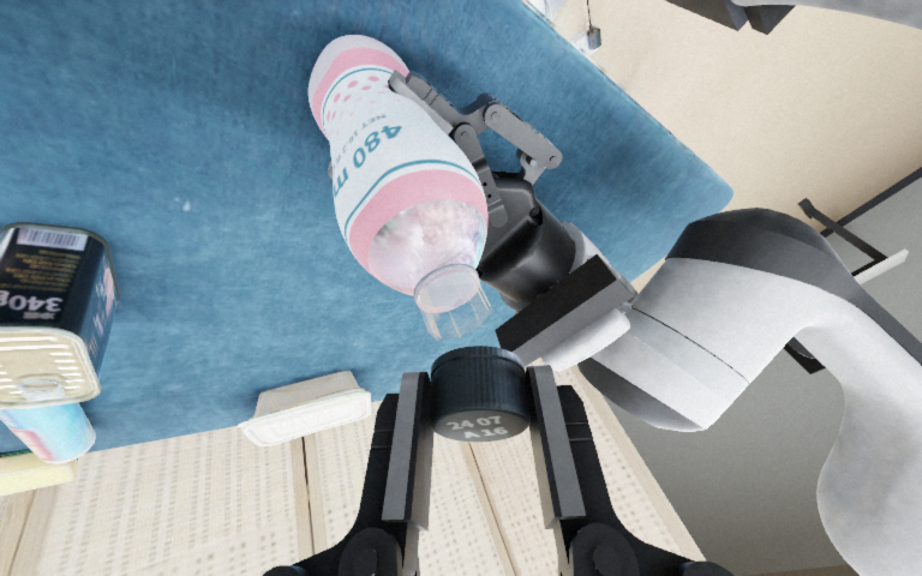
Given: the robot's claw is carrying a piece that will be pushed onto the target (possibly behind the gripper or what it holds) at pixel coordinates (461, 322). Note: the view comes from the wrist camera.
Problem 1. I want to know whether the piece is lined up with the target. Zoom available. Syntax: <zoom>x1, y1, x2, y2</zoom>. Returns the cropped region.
<zoom>350, 270, 560, 480</zoom>
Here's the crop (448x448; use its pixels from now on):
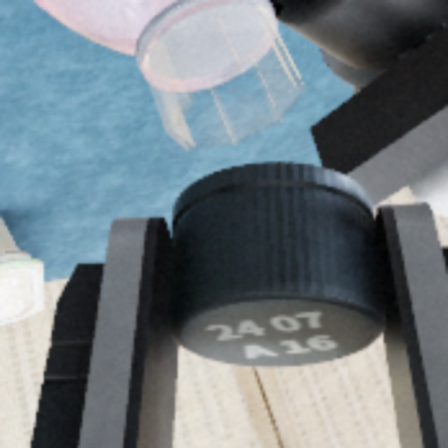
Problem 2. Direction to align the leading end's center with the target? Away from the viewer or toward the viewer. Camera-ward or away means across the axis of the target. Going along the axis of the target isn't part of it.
away
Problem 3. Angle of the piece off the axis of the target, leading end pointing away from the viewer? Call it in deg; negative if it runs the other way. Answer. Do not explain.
12
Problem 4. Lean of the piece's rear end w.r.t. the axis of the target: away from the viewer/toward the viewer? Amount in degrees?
toward, 12°
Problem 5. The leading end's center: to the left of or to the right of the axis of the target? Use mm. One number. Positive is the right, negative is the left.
-2
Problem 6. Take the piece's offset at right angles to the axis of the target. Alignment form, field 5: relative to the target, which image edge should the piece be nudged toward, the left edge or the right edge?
Right edge
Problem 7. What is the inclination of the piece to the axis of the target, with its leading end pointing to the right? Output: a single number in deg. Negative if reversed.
19
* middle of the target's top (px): (238, 111)
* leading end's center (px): (272, 213)
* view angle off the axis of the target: 64°
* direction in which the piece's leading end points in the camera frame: [0.00, -0.74, 0.67]
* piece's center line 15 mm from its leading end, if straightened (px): (312, 307)
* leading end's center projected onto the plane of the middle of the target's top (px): (227, 111)
